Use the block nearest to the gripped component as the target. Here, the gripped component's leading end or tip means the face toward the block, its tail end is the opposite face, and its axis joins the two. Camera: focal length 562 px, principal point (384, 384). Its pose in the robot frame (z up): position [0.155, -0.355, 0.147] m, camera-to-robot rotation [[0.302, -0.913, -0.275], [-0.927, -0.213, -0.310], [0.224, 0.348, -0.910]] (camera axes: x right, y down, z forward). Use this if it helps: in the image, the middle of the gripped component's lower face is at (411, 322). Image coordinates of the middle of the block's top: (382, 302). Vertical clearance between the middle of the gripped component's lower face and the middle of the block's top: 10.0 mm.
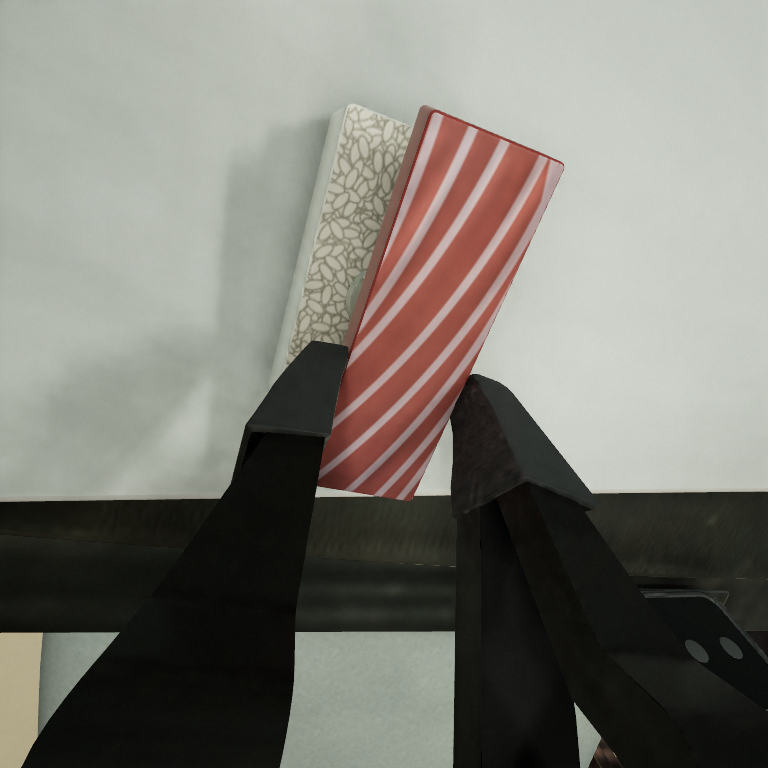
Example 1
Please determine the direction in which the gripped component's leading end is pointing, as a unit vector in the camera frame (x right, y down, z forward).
[-0.13, -0.51, 0.85]

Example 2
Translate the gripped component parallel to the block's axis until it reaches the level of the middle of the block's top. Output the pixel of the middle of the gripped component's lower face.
(399, 311)

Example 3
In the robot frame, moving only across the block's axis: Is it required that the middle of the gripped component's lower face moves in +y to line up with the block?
Yes

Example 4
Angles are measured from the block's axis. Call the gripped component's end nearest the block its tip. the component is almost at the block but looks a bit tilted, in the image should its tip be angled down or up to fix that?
its tip should be angled down.

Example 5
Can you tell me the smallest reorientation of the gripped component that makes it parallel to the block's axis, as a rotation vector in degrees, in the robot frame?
[2, 11, 0]

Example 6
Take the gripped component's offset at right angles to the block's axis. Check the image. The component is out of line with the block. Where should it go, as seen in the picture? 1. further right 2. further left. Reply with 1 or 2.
2

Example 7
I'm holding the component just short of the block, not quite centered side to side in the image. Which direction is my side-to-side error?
Rightward.

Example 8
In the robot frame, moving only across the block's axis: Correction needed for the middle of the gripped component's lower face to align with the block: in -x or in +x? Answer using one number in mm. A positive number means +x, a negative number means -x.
+0.8

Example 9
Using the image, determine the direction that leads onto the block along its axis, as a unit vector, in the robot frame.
[0.00, 0.00, -1.00]

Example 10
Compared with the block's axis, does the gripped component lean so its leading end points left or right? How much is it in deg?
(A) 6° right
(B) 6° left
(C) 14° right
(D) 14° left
A

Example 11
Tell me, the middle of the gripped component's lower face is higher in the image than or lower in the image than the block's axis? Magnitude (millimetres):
2.1 mm lower
